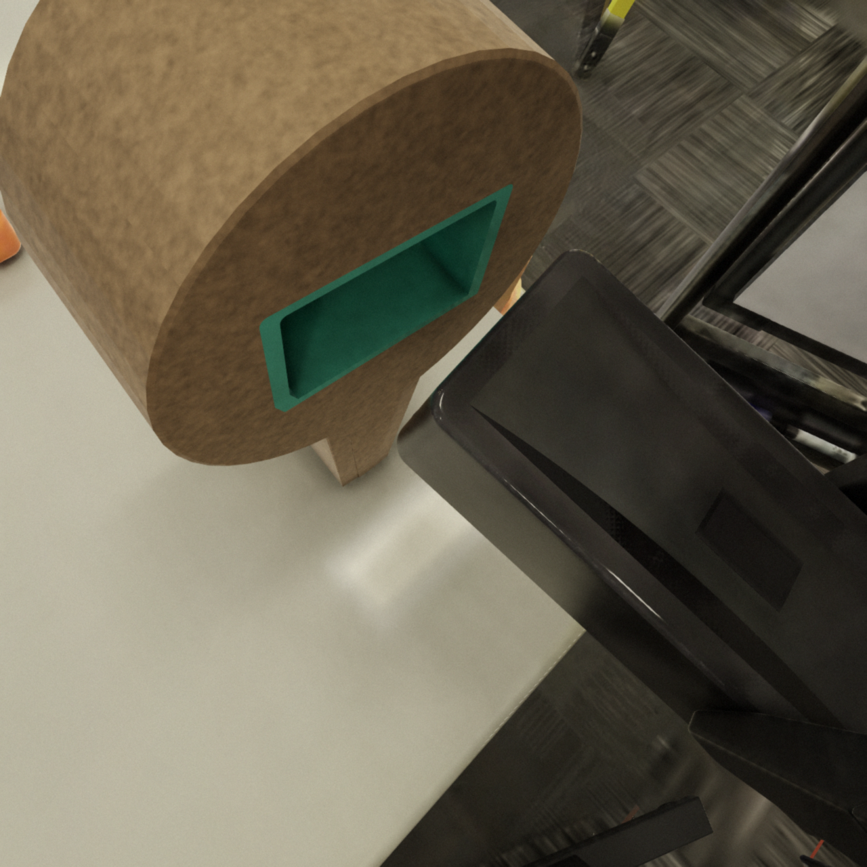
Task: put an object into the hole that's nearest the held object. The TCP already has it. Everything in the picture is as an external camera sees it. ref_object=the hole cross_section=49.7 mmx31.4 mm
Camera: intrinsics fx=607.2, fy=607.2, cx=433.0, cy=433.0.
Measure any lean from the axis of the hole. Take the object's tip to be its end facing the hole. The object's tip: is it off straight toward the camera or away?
Toward, by 15°.

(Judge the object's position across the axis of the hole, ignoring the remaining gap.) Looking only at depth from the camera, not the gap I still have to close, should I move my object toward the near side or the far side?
Toward the near side.

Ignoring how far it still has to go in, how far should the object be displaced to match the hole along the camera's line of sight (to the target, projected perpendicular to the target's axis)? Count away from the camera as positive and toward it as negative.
-4.5 mm

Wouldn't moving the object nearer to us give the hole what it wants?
Yes

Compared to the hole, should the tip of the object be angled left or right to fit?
Right.

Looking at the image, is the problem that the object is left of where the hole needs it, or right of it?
It's right of it.

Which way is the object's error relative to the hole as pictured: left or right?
Right

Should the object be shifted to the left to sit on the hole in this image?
Yes
